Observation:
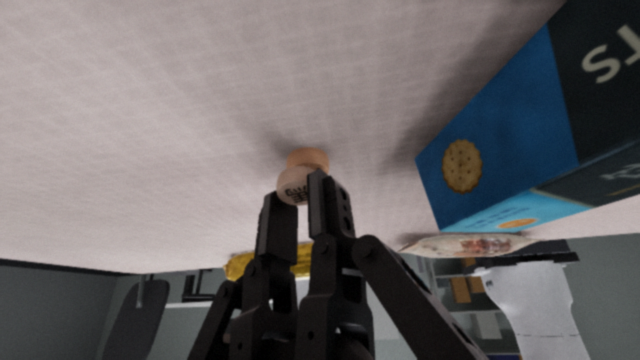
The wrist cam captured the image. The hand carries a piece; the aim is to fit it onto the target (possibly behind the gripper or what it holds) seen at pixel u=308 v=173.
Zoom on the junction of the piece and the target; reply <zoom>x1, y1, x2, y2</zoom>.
<zoom>230, 120, 350, 240</zoom>
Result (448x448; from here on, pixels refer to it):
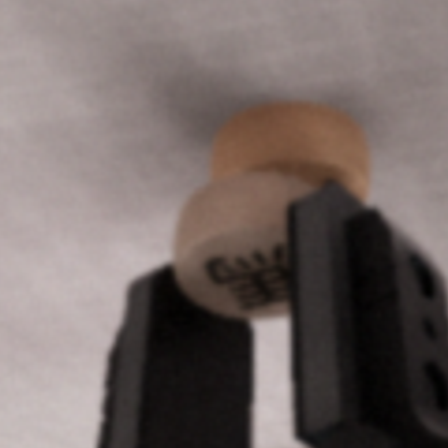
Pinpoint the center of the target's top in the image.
(291, 198)
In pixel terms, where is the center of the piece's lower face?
(258, 221)
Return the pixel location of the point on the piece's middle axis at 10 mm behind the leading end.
(258, 275)
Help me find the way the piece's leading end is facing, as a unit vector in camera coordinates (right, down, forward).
[-0.05, -0.79, 0.61]
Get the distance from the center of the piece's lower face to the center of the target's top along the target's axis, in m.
0.0042 m
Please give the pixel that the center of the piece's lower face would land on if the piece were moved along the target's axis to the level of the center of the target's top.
(258, 197)
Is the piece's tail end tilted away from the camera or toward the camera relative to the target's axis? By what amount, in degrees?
toward, 11.8°
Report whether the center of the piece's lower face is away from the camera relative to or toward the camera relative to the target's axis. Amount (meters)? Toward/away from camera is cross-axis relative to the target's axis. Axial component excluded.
toward, 0.0006 m
